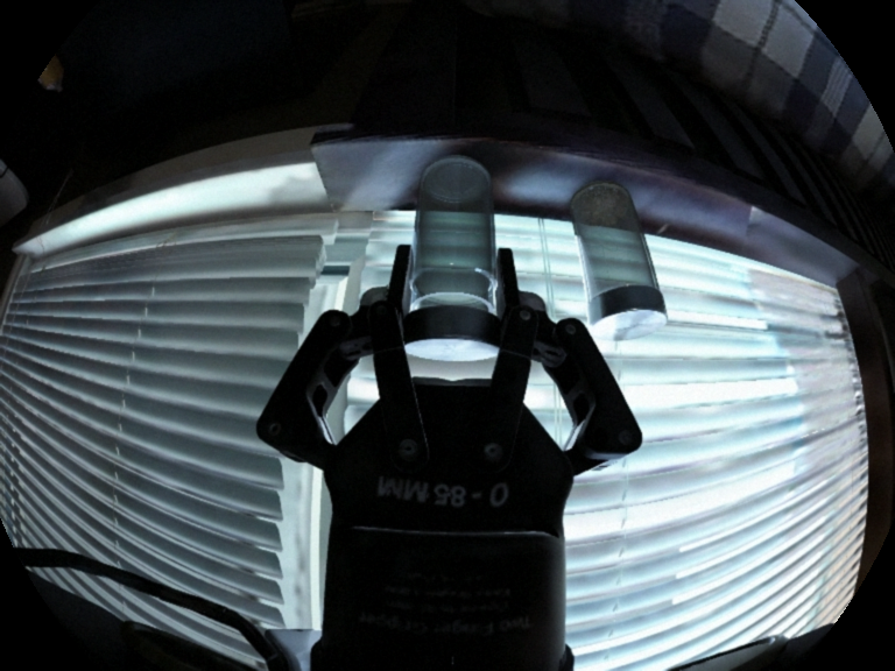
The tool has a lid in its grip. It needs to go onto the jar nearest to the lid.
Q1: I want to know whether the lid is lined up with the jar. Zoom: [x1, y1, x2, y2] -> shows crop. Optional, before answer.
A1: [380, 240, 530, 390]
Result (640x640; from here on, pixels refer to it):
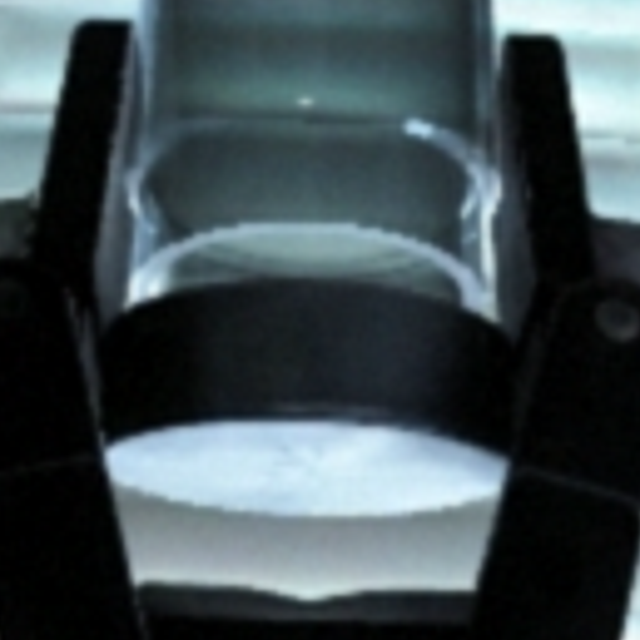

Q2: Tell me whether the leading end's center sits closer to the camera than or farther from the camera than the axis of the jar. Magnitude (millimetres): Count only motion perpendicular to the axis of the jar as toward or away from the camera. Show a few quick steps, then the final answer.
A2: Leading end at (308, 351), jar at (307, 304)
Gap along the axis ≈ 5.1 mm
Pushed straight on, it lands at (310, 308)
Its miss has a component of 3.4 px farther from the camera
Scale that way ≈ 3.84 px/mm
Offset = 3.4 / 3.84 = 0.9 mm
Answer: Farther, 0.9 mm

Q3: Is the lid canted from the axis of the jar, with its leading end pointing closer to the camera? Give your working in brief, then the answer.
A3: Leading end at (308, 351)
10 mm back along its center line: (305, 441)
If it were straight, that would be at (305, 439)
The difference has a component of 2.6 px farther from the camera
At about 3.14 px/mm, that's 2.6 / 3.14 = 0.8 mm
Its tail end leans asin(0.8 / 10) = 5° that way, so its leading end points closer to the camera
Answer: Yes

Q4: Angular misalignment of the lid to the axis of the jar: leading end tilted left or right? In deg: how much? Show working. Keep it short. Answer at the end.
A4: Leading end at (308, 351)
10 mm back along its center line: (305, 441)
If it were straight, that would be at (305, 439)
The difference has a component of 0.1 px left
At about 9.49 px/mm, that's 0.1 / 9.49 = 0.0 mm
Its tail end leans asin(0.0 / 10) = 0° that way
Answer: 0°

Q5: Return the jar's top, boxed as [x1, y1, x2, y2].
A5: [131, 220, 485, 372]

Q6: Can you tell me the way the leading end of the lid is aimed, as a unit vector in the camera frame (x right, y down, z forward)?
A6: [0.04, -0.96, 0.27]

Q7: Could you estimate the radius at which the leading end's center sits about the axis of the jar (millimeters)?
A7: 1.0 mm
